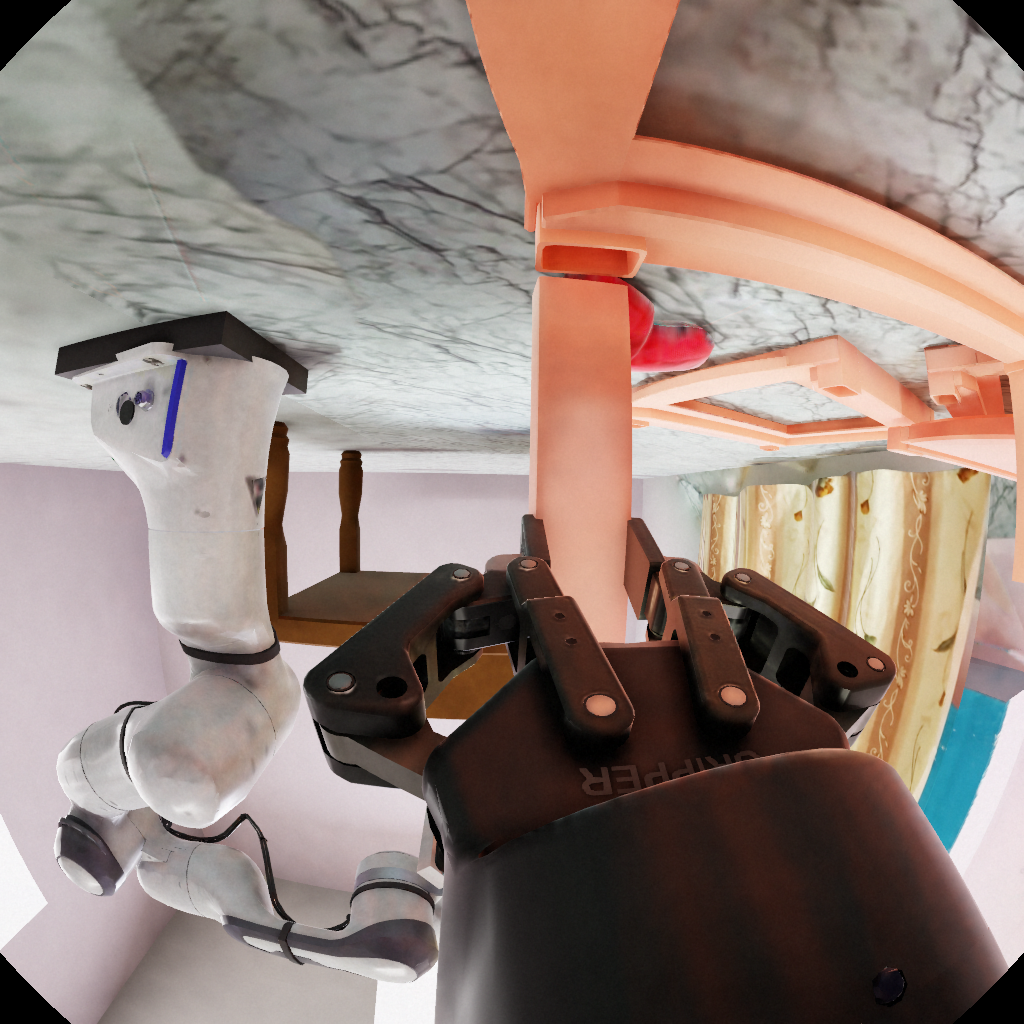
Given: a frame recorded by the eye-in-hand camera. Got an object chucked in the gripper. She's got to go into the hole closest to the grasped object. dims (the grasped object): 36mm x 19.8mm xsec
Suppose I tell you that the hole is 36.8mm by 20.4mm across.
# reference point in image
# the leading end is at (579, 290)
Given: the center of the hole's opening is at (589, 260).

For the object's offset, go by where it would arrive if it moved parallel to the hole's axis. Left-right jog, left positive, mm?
-4 mm
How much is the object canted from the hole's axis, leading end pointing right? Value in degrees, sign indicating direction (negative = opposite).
0
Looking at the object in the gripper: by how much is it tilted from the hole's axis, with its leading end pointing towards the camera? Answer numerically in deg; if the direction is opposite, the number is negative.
-1
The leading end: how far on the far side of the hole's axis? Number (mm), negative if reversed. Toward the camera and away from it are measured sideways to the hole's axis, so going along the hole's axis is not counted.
+14
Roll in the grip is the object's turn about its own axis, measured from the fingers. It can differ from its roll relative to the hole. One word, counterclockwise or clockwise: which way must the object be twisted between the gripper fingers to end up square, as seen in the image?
counterclockwise
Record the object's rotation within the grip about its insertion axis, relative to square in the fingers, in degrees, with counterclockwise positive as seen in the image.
-3°
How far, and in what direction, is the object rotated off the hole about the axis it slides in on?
5 degrees clockwise
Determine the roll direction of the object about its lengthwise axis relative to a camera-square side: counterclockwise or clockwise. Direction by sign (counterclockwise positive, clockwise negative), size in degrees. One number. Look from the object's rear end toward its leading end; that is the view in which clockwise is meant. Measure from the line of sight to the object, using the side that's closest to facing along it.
-13
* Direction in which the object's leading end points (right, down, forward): [0.02, -1.00, -0.01]
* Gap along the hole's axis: 7 mm
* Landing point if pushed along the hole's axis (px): (578, 276)
